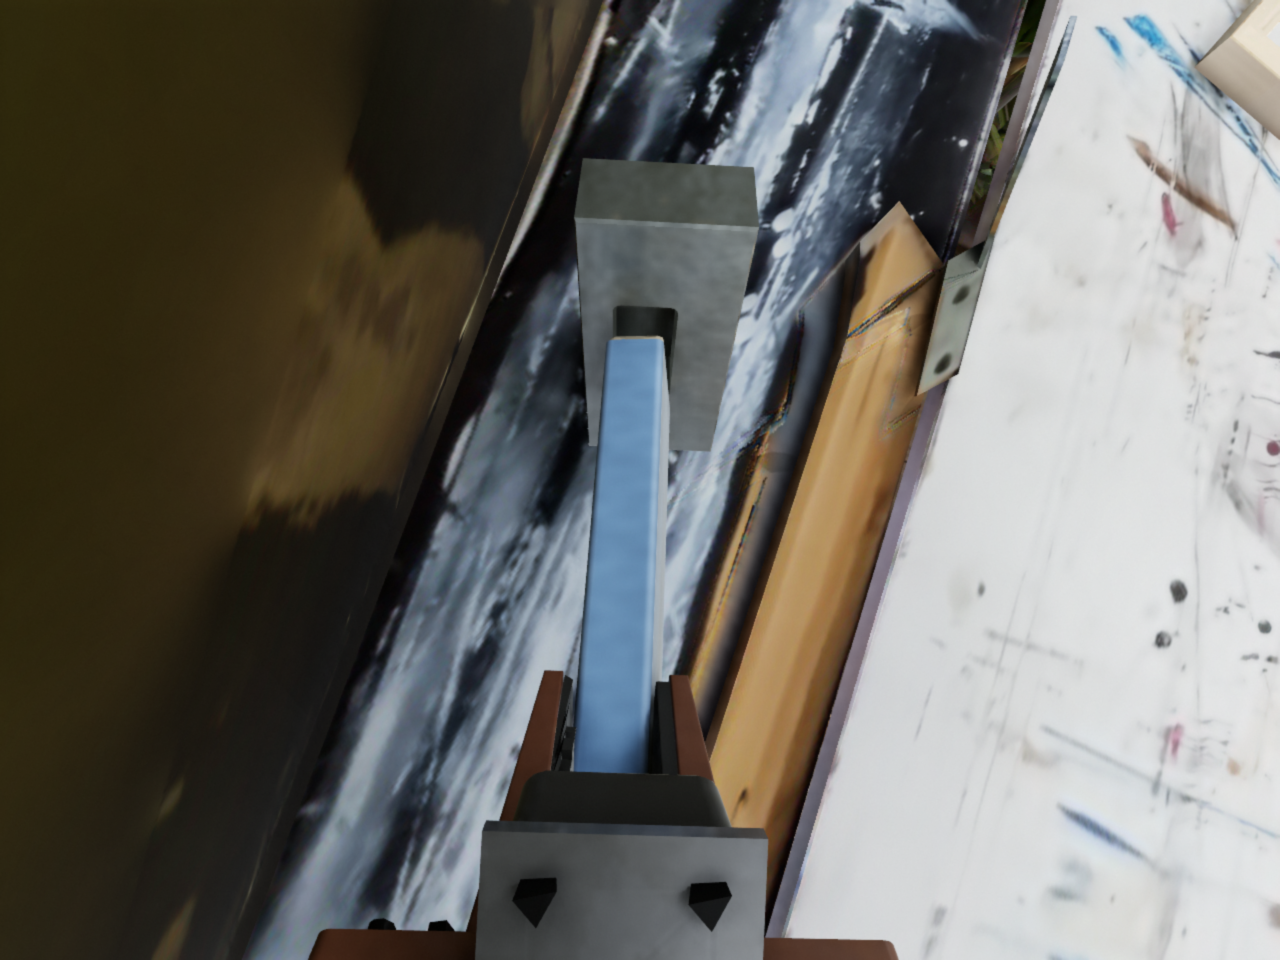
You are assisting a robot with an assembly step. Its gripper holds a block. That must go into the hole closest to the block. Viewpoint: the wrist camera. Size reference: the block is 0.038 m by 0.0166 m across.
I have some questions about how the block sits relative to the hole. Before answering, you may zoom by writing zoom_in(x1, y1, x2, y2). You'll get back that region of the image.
zoom_in(380, 190, 1020, 830)
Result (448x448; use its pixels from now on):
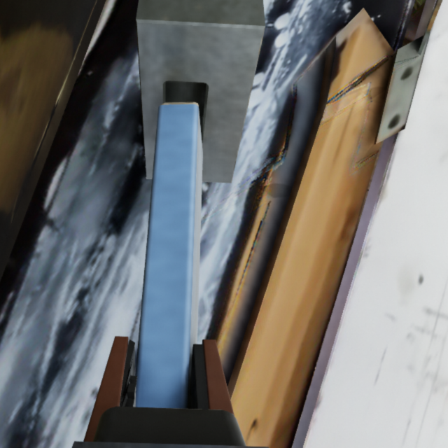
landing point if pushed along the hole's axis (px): (182, 118)
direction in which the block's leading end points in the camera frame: [0.05, -0.89, 0.45]
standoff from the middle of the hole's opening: 2.5 mm
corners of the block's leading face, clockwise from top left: (160, 100), (197, 99), (201, 143), (169, 143)
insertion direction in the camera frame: [0.04, -0.85, 0.53]
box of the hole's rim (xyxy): [162, 80, 209, 145]

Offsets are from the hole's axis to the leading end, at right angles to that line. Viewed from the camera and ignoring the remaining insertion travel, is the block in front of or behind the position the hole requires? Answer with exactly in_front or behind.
behind

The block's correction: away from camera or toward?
Toward the camera.

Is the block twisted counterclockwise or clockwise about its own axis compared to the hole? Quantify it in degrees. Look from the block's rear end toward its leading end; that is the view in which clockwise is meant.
7 degrees counterclockwise

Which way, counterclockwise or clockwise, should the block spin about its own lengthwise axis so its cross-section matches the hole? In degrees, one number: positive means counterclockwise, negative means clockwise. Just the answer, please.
-7

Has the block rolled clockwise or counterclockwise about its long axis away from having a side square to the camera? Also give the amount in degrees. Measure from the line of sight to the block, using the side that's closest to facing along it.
7 degrees counterclockwise

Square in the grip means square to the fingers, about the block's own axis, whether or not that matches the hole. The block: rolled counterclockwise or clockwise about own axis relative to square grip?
counterclockwise
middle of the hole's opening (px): (184, 115)
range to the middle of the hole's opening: 20.7 cm

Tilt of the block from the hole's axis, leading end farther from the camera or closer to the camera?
closer

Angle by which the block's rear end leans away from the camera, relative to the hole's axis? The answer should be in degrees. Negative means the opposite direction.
5

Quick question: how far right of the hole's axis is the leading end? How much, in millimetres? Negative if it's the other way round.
-0.6
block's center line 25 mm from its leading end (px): (179, 171)
